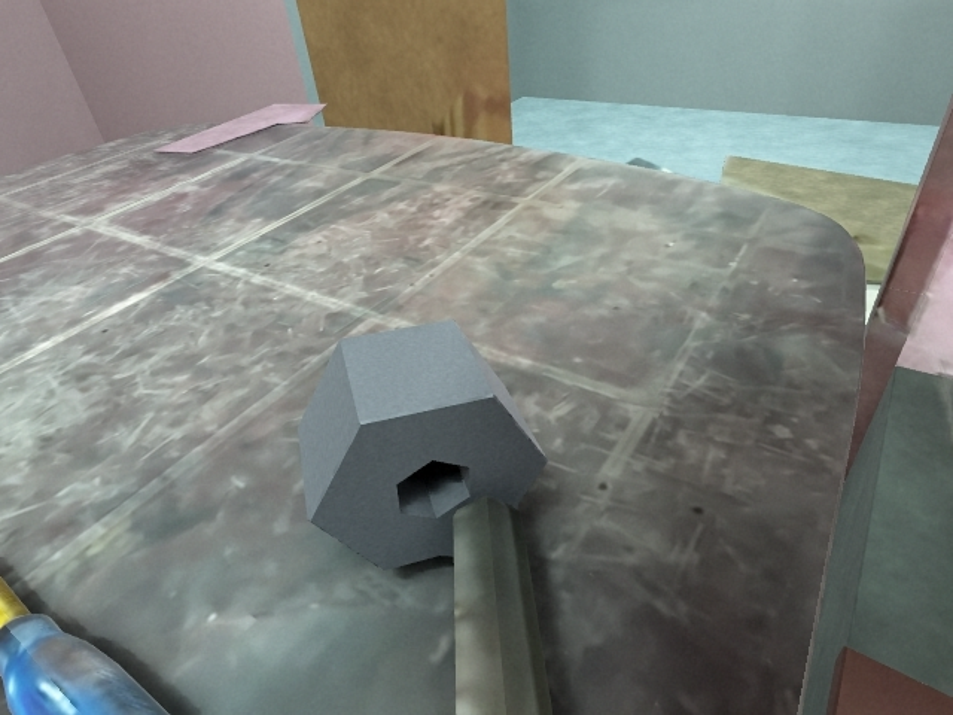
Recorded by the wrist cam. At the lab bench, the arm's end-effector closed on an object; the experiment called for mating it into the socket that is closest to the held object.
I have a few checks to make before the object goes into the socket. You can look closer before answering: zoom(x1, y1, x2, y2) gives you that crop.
zoom(280, 390, 560, 670)
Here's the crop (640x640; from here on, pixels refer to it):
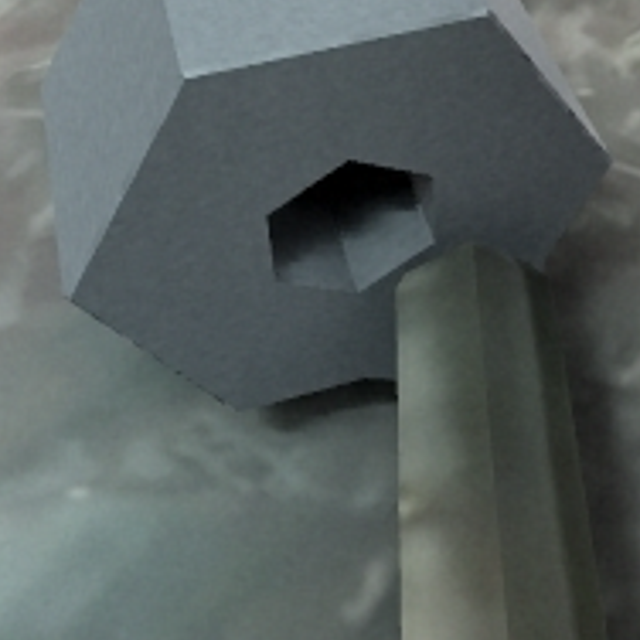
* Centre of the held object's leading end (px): (472, 300)
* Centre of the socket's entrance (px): (353, 229)
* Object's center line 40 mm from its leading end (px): (496, 579)
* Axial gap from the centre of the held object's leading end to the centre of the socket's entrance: 3.2 mm
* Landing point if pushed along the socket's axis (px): (464, 281)
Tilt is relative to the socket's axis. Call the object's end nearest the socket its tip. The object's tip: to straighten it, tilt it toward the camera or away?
Toward, by 11°.
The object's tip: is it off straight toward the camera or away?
Away, by 11°.
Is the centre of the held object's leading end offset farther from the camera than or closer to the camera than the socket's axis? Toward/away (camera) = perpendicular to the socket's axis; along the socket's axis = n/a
Farther
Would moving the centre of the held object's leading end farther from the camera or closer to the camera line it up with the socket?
Closer
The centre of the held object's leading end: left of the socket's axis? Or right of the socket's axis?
Right
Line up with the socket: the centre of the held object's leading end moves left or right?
Left
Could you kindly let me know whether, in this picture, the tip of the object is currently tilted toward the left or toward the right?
The tip is tilted toward the right.
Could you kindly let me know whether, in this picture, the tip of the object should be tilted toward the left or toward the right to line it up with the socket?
The tip should be tilted toward the left.
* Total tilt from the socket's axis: 17°
